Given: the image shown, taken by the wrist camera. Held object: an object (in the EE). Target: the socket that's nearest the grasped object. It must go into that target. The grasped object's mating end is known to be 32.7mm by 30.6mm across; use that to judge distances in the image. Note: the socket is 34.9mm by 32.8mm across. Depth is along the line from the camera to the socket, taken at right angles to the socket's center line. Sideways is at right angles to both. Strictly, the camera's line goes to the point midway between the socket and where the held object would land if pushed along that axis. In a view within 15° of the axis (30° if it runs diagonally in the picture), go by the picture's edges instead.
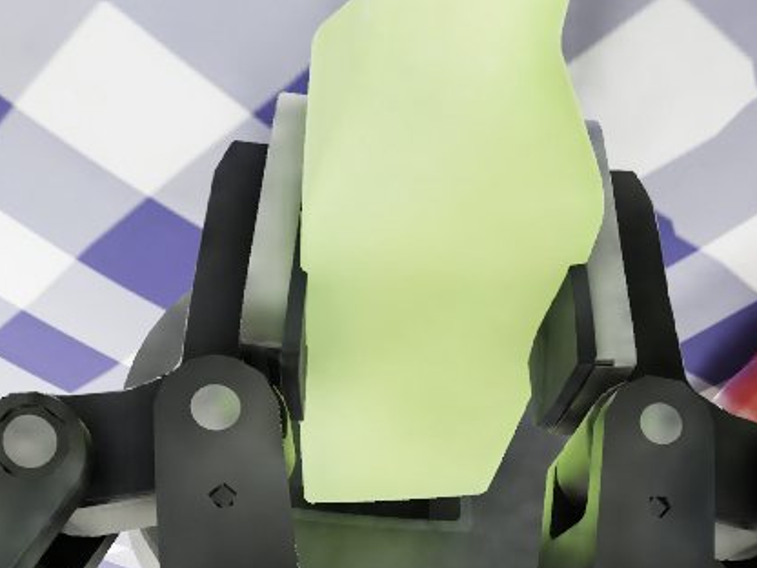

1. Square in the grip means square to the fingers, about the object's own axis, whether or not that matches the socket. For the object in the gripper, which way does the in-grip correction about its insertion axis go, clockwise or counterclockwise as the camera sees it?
clockwise

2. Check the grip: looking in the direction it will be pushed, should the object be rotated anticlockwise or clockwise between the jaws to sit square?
It should be rotated clockwise between the jaws.

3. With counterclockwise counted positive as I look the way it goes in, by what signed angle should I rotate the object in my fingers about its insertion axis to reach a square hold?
-6°

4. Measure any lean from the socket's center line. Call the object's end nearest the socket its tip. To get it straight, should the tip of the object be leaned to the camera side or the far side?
Lean it 4° to the camera side.

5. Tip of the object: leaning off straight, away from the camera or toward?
Away

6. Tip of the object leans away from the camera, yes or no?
Yes

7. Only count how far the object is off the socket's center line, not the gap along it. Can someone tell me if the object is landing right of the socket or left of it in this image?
It's landing right of it.

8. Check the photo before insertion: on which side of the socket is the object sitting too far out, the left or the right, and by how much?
The right, 2.1 mm

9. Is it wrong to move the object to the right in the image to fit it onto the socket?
Yes

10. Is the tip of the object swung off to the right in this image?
Yes.

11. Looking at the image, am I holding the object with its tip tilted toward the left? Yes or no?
No

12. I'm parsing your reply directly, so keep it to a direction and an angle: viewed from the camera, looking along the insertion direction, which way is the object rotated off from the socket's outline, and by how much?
counterclockwise 5°

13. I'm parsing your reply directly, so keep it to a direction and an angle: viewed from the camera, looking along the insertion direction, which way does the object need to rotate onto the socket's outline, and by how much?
clockwise 5°

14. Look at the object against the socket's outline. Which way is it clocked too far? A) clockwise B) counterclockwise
B
